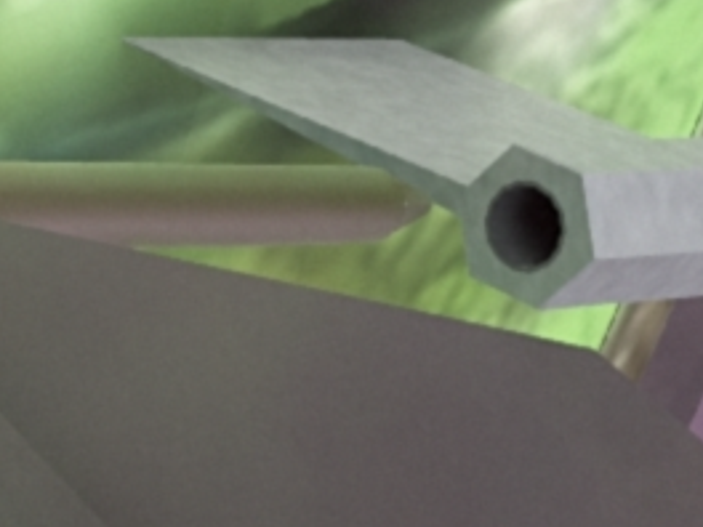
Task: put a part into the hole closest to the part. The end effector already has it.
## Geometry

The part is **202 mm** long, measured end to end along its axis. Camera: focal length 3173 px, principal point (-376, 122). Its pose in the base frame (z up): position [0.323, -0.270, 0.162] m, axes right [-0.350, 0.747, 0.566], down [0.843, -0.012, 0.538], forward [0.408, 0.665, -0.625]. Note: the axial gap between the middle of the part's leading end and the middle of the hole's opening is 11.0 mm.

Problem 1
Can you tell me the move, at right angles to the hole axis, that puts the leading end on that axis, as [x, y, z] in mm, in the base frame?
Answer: [0.5, 0.0, 3.2]
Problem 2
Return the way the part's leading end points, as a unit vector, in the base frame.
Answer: [0.10, 0.99, -0.12]
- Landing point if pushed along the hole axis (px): (498, 200)
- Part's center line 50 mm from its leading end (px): (98, 208)
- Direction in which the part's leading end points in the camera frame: [0.64, 0.01, 0.77]
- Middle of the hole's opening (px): (524, 226)
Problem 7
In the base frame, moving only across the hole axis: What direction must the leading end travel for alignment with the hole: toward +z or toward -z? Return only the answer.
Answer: +z
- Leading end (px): (421, 204)
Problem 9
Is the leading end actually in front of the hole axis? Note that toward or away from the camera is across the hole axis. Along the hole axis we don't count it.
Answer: No
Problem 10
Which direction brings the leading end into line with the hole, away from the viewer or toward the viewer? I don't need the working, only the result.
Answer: Toward
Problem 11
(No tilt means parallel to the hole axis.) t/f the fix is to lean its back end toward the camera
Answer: false
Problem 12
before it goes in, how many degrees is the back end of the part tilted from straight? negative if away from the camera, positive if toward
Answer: +9°
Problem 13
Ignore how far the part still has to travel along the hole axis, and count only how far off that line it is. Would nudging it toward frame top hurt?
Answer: Yes
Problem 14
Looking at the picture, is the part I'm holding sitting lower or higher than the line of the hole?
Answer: higher
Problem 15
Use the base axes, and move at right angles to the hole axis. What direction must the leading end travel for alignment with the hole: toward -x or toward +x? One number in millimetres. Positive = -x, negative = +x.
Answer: -0.5
